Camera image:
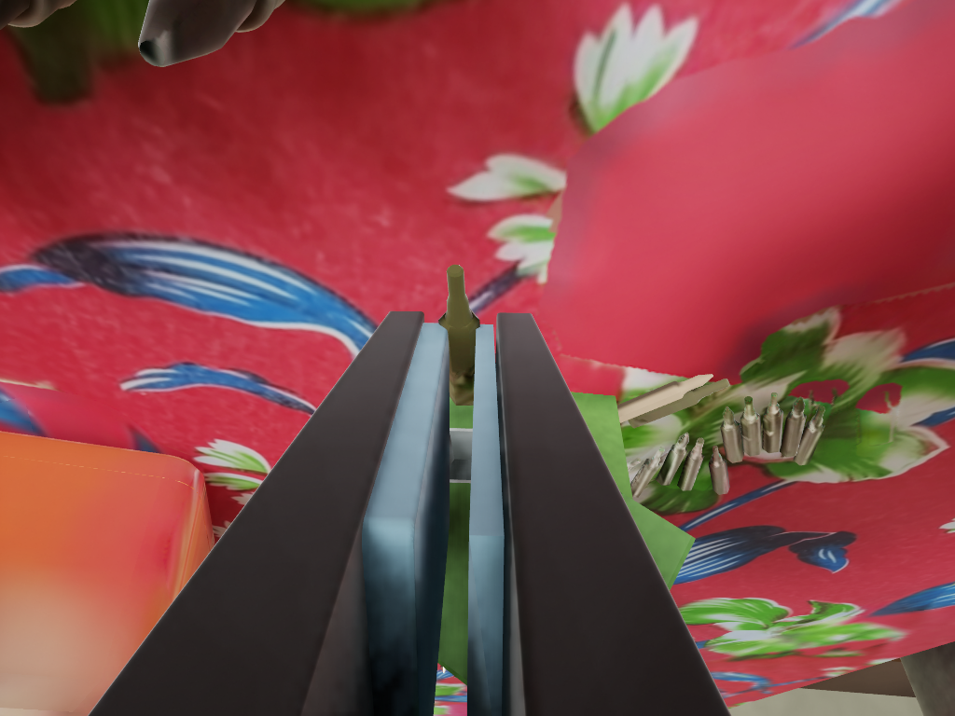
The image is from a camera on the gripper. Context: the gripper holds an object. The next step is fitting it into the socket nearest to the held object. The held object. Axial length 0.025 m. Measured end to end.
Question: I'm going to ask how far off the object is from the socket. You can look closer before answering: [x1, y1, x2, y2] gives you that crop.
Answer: [240, 220, 610, 590]
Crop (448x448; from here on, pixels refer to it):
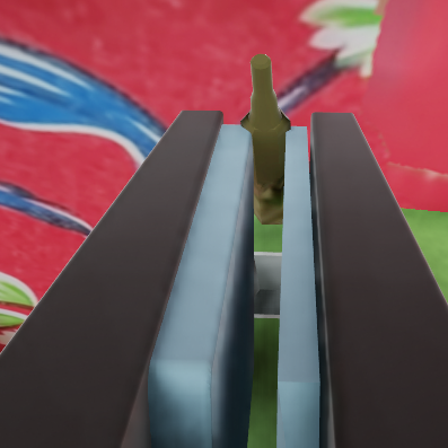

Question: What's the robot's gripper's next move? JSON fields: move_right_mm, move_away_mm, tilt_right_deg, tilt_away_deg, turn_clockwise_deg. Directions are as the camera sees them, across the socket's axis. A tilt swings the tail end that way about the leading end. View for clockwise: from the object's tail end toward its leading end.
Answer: {"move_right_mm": -0.9, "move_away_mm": -3.7, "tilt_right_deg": -1, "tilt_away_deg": -8, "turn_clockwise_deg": 0}

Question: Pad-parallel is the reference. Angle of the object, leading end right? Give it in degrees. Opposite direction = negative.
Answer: +2
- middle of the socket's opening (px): (273, 284)
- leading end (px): (272, 212)
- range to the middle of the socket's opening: 9.3 cm
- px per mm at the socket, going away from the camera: 7.4
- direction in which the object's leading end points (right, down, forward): [0.02, 0.57, 0.82]
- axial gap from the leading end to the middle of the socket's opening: 14.9 mm
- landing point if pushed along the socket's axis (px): (277, 257)
